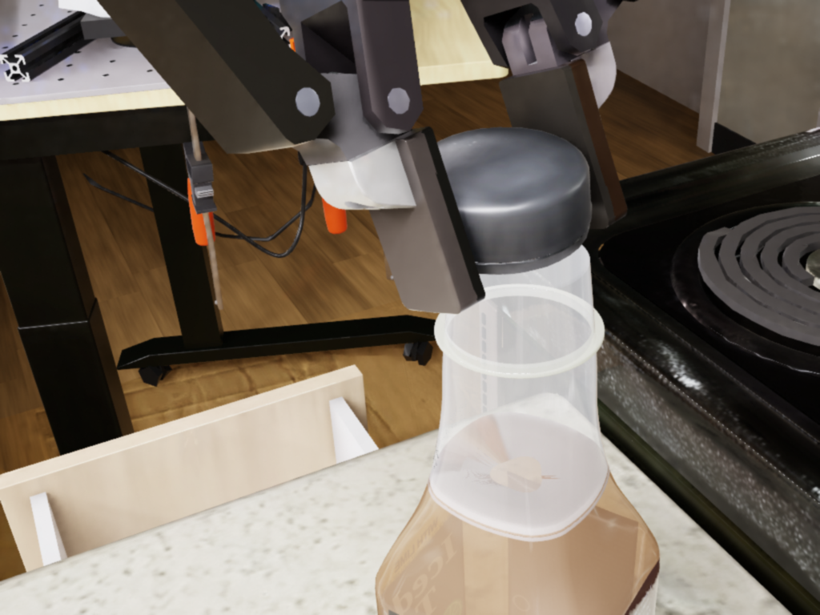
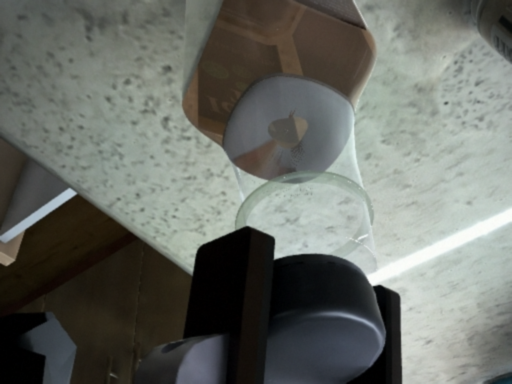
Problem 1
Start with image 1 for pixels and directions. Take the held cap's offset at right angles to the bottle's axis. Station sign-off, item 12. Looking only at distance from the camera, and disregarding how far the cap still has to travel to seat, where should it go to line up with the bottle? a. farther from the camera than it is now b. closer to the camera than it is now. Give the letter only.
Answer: b
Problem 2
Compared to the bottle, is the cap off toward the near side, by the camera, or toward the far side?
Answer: Toward the far side, 7.0 mm.
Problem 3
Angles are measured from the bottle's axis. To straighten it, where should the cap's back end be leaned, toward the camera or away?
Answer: It should be leaned away from the camera.
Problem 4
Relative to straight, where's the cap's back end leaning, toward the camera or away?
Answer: It's leaning toward the camera.
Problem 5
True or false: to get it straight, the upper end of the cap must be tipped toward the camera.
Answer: False
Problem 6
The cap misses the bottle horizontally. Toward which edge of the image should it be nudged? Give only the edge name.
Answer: right
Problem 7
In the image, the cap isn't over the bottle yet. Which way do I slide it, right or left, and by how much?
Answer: Right, 4.3 mm
